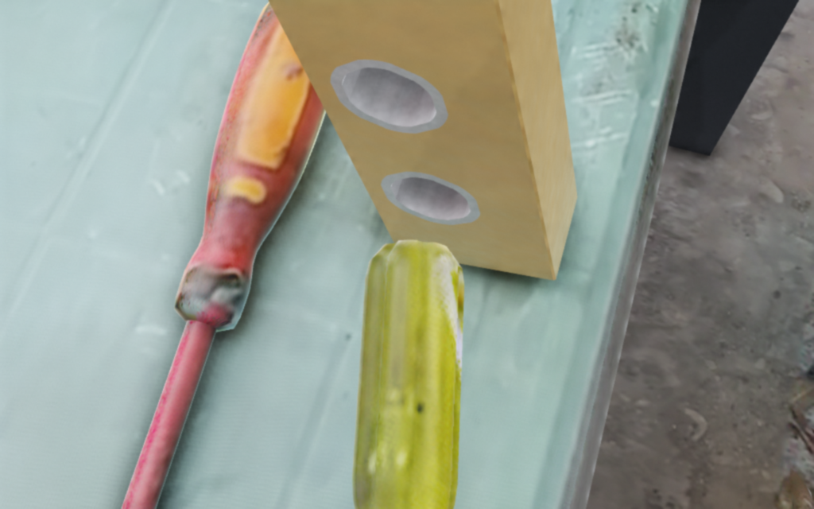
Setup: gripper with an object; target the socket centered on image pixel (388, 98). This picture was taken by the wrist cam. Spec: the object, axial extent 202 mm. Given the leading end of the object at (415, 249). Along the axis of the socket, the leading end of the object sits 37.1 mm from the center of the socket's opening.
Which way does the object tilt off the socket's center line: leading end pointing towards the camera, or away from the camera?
towards
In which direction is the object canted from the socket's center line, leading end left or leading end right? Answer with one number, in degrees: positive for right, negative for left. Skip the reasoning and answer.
-15.4
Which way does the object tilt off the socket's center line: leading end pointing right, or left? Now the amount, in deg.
left, 15.4°
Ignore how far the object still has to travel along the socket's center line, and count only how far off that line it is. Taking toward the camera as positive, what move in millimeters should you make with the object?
-12 mm
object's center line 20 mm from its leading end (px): (411, 351)
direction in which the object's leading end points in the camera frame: [0.04, -0.96, 0.28]
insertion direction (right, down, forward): [0.29, -0.88, 0.38]
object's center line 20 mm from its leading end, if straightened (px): (385, 343)
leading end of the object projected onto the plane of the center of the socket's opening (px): (466, 95)
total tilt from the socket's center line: 16.1°
